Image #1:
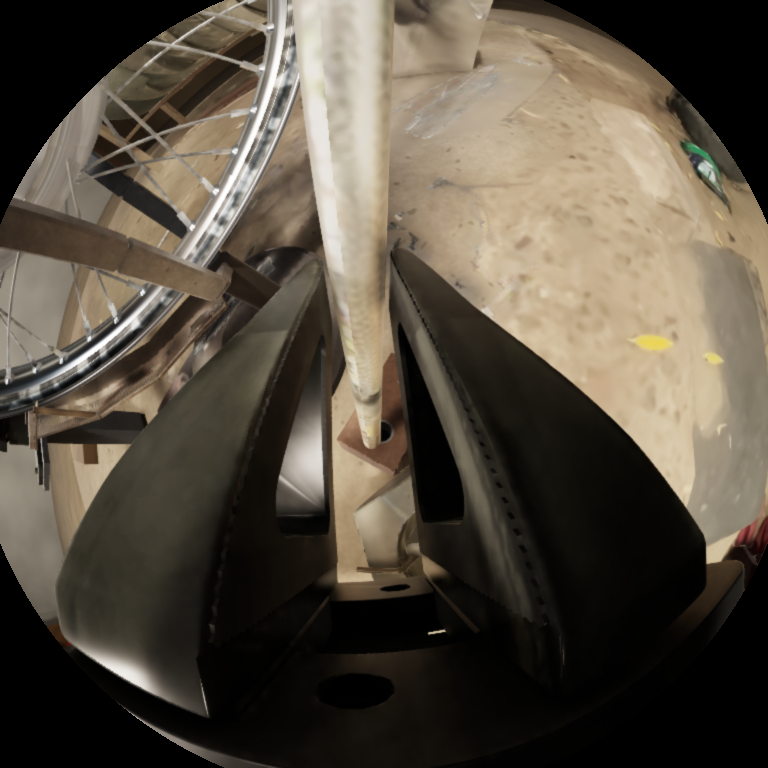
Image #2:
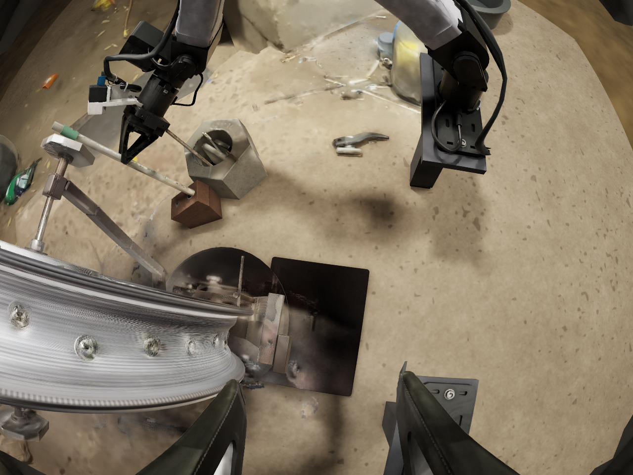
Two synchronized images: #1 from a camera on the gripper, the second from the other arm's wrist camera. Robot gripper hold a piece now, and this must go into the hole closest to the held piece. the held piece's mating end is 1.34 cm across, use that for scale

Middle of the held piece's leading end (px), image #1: (371, 440)
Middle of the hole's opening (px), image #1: (381, 431)
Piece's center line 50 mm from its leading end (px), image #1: (370, 422)
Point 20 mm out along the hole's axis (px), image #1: (381, 424)
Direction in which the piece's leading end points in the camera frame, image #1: [-0.02, 0.41, 0.91]
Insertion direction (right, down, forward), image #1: [-0.01, 0.42, 0.91]
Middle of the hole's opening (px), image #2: (190, 194)
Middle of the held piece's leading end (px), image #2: (192, 193)
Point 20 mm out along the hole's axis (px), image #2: (182, 191)
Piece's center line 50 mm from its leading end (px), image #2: (173, 183)
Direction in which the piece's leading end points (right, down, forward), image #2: [0.51, 0.28, 0.82]
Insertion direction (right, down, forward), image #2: [0.51, 0.26, 0.82]
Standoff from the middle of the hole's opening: 1.0 mm
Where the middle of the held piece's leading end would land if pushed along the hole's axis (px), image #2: (193, 193)
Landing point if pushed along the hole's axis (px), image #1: (371, 440)
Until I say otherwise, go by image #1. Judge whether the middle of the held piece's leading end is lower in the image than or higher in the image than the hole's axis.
Lower
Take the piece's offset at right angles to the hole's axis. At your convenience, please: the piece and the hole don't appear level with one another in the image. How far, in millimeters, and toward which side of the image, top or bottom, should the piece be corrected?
Toward the top, 7.5 mm
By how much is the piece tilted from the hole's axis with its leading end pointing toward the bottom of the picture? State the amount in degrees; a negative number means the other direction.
-1
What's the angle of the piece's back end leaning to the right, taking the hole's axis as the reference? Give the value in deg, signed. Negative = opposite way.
1
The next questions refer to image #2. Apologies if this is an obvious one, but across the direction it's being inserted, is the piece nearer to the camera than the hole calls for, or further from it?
nearer
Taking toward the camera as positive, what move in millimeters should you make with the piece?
-9.3 mm
